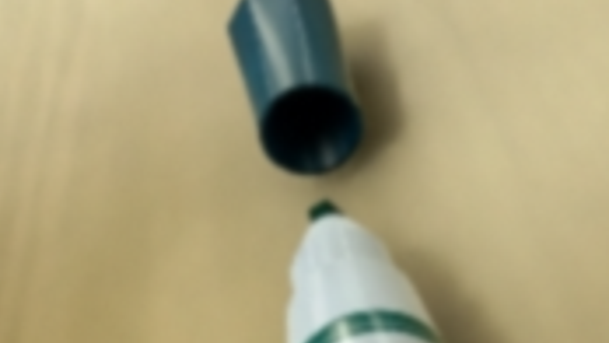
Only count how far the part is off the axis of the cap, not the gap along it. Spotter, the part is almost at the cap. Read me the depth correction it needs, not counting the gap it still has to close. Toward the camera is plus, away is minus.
+1.8 mm
